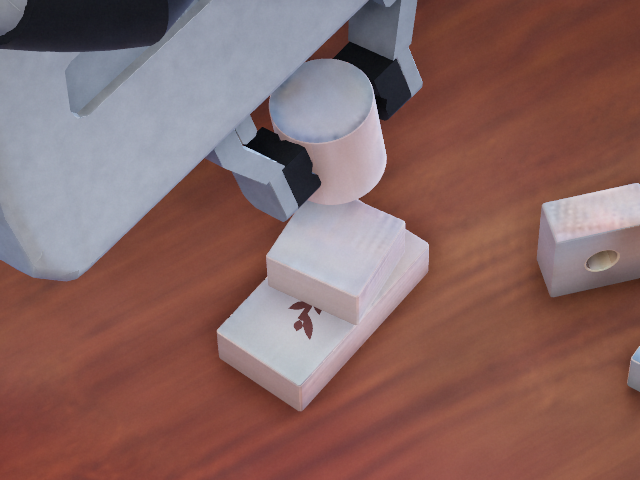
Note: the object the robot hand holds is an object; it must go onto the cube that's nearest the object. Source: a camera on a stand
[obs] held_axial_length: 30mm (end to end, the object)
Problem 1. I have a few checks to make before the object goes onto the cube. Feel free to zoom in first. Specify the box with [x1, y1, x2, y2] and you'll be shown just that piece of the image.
[140, 0, 500, 360]
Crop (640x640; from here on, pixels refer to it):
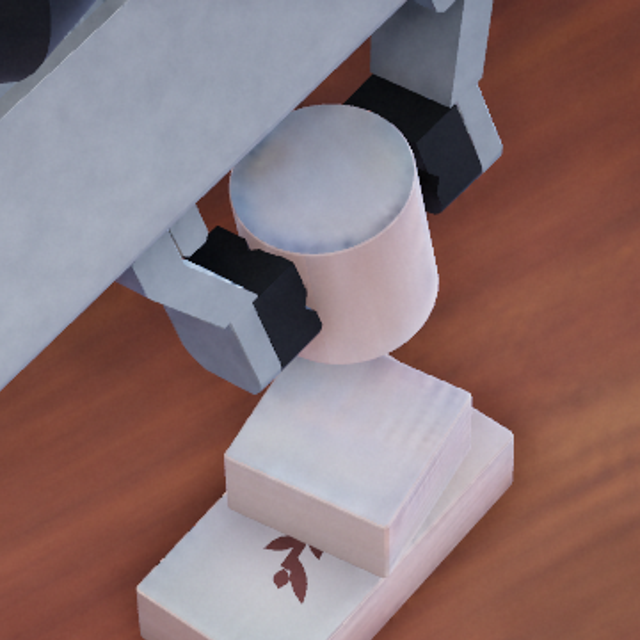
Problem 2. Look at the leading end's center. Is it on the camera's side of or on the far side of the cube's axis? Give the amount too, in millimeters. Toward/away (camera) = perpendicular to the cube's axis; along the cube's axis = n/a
Far side, 16 mm
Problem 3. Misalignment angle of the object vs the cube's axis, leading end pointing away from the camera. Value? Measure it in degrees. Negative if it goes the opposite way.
0.6
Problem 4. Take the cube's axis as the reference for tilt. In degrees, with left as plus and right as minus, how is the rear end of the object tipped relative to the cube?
+6.9°
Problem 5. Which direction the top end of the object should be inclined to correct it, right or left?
It should be inclined to the right.
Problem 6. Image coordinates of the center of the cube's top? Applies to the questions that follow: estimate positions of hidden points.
(348, 423)
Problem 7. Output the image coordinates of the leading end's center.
(347, 290)
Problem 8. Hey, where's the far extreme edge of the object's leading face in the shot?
(346, 216)
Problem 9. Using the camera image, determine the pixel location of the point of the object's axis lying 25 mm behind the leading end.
(326, 196)
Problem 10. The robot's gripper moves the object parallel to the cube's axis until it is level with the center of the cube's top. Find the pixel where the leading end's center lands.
(348, 342)
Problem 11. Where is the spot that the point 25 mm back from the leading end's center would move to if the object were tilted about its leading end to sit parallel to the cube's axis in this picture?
(345, 194)
